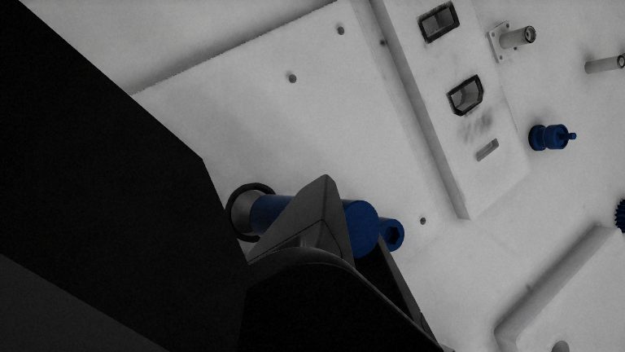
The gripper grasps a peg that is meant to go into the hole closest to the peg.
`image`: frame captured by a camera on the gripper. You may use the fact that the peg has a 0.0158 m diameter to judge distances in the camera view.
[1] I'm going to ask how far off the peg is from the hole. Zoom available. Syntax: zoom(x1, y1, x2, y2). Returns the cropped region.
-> zoom(190, 80, 400, 290)
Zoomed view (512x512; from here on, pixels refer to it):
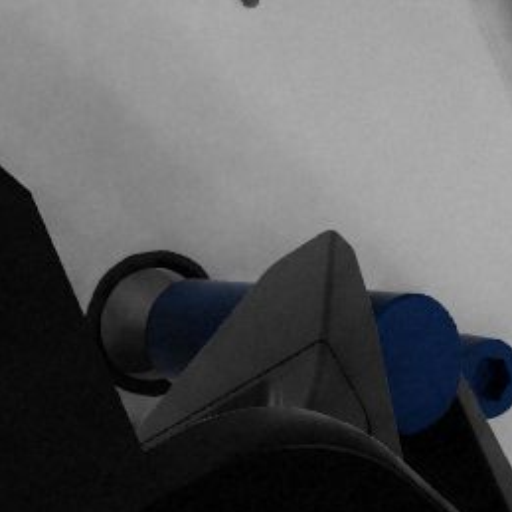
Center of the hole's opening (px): [155, 324]
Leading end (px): [190, 332]
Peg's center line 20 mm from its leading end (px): [267, 343]
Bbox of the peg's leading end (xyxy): [143, 278, 235, 385]
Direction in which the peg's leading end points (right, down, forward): [-0.59, 0.00, 0.81]
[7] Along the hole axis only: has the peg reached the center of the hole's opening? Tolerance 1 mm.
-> No
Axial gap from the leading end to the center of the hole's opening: 0.49 cm
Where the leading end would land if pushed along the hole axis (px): [178, 328]
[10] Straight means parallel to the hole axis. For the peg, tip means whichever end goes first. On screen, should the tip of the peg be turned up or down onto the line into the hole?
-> up
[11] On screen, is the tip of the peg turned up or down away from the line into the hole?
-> down
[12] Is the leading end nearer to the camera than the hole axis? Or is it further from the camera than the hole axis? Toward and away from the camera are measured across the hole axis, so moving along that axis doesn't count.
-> Further
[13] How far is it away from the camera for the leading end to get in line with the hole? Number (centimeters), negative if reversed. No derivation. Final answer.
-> -0.38
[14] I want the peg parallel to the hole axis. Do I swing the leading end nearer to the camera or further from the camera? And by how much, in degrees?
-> 7° further
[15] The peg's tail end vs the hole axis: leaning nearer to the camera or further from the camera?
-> Further
